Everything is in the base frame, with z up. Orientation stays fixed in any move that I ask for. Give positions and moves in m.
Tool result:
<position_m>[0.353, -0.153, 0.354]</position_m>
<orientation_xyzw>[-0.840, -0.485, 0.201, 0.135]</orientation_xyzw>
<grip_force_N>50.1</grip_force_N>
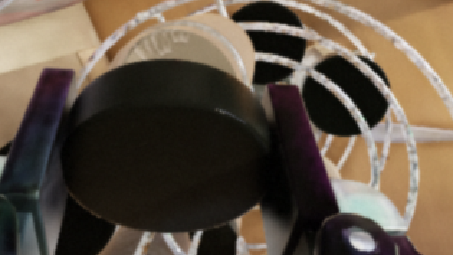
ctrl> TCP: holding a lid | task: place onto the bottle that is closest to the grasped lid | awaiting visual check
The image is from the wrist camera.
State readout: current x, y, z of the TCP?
[0.353, -0.153, 0.354]
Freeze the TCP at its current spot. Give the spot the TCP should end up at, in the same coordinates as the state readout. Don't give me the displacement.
[0.353, -0.153, 0.354]
